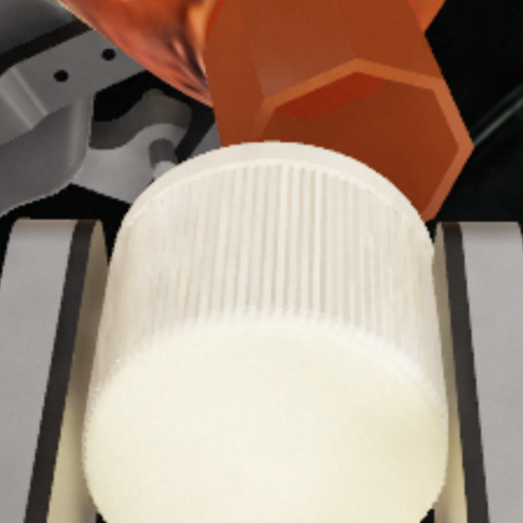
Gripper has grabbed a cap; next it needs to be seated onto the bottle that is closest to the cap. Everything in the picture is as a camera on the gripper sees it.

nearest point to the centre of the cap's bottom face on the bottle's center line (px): [370, 209]
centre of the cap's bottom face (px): [277, 273]
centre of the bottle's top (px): [354, 162]
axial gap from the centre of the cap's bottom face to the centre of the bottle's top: 7 mm

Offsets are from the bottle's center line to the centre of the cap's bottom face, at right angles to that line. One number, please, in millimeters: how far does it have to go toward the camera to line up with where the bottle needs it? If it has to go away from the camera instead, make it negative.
+4 mm
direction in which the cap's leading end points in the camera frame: [-0.04, -0.46, 0.89]
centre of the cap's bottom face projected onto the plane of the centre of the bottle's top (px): [265, 223]

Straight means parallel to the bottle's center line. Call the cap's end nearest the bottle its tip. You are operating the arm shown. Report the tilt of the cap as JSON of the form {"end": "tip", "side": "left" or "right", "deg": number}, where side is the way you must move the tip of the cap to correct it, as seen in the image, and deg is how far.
{"end": "tip", "side": "left", "deg": 10}

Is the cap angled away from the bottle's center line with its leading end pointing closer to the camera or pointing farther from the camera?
farther
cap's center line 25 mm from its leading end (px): [268, 464]
